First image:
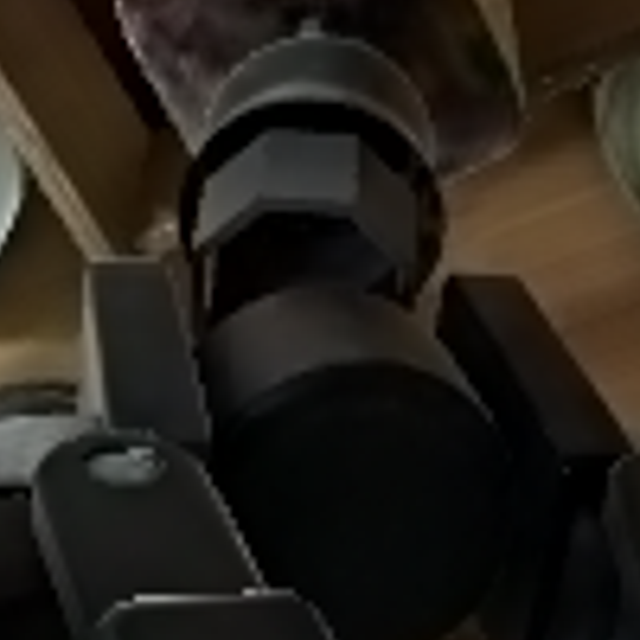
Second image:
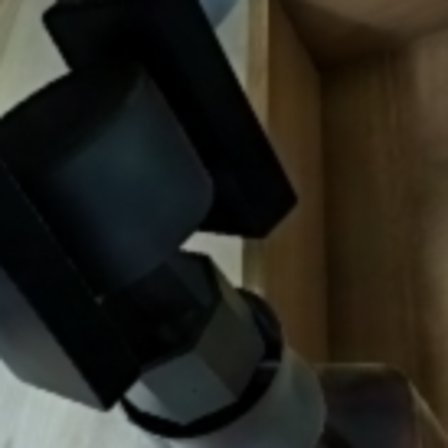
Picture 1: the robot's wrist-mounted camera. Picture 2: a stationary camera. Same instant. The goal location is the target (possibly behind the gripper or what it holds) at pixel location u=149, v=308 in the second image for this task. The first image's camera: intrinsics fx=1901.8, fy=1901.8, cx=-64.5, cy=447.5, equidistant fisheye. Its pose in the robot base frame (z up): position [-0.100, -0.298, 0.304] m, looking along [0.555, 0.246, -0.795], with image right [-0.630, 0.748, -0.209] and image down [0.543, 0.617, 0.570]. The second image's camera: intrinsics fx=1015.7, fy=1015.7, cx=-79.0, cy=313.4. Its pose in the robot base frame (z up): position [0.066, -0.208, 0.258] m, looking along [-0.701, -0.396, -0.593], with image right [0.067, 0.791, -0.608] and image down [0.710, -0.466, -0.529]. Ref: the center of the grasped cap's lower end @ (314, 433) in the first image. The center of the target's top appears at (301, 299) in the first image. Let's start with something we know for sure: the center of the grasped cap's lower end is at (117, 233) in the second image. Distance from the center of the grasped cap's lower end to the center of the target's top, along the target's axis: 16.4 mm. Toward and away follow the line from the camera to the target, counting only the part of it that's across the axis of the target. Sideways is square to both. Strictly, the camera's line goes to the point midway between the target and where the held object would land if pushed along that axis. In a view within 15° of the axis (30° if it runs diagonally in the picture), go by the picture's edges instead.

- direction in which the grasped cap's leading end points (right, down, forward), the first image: [0.00, -0.42, 0.91]
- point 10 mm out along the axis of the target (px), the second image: (114, 269)
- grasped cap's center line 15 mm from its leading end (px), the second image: (57, 143)
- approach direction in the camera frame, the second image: [0.61, 0.53, 0.59]
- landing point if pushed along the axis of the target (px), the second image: (175, 301)
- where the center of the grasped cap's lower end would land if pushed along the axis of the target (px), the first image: (322, 333)

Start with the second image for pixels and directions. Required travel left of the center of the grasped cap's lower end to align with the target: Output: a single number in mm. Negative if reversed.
3.4

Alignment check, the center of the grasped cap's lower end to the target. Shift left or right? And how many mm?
left, 3.4 mm

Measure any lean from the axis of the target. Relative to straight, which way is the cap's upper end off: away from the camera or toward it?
Its upper end is off away from the camera.

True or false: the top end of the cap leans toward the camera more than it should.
False

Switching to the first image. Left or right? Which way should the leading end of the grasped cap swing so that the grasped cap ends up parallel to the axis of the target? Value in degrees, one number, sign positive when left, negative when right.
-12

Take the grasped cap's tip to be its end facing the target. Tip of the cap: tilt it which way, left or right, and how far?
12° to the right
